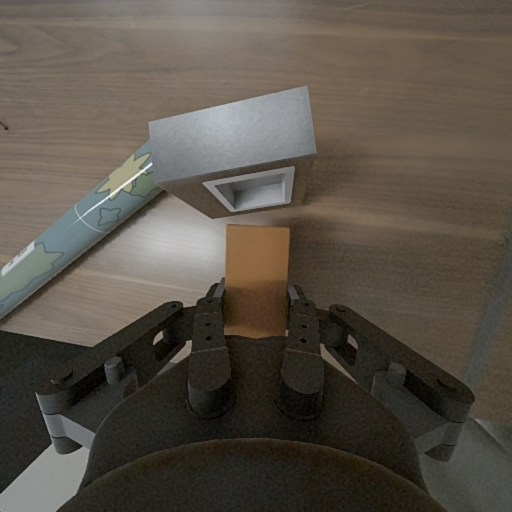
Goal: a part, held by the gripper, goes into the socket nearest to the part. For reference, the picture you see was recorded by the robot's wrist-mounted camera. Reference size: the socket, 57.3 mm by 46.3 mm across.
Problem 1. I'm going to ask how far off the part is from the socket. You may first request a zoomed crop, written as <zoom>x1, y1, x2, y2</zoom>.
<zoom>150, 50, 430, 330</zoom>
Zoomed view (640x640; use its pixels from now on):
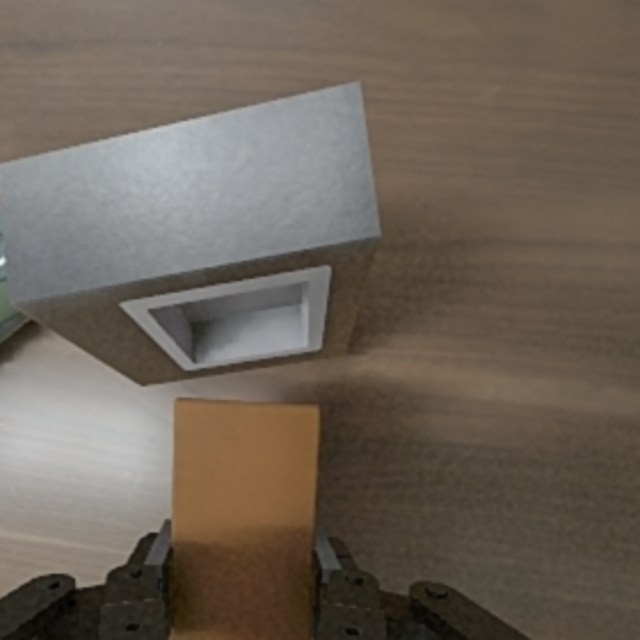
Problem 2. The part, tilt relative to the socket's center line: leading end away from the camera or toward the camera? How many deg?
toward, 7.7°
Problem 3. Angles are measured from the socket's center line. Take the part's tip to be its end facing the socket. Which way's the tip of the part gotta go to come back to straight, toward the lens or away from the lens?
Away
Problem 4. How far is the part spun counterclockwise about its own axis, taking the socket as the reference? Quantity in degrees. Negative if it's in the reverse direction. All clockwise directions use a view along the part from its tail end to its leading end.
-7.5
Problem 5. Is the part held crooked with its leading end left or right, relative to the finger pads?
right
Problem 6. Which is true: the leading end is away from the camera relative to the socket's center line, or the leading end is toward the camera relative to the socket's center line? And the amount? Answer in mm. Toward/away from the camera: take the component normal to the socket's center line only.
away, 0.7 mm
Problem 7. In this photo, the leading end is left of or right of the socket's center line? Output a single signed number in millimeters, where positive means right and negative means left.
-0.7
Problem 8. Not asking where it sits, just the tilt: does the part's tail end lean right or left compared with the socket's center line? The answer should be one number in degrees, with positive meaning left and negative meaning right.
10.4
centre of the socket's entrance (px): (240, 331)
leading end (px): (246, 406)
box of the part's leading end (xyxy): [173, 396, 322, 413]
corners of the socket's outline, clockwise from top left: (145, 309), (309, 280), (307, 346), (194, 364)
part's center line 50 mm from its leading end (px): (237, 551)
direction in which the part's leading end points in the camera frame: [0.06, -0.99, -0.08]
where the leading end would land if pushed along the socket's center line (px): (238, 332)
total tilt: 12.9°
